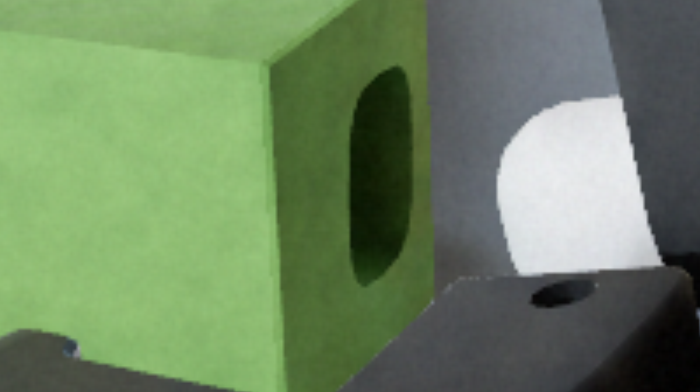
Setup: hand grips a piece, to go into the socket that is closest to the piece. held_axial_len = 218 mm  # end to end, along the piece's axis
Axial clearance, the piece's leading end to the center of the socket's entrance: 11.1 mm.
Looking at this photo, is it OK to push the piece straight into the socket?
Not yet. Swing the piece's tail end 12° toward the bottom of the picture and 6° to the far side, pivoting on its leading end. Move the piece 2.0 mm toward the top of the picture and 6.8 mm to the near side. Then slide it straight in.
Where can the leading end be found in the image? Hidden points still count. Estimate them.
[510, 215]
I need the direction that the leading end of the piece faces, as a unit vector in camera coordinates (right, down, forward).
[-0.93, 0.15, 0.33]
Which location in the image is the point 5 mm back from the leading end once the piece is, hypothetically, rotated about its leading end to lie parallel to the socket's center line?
[558, 222]
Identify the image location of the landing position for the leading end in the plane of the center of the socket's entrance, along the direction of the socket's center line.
[405, 200]
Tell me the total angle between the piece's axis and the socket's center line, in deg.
14°
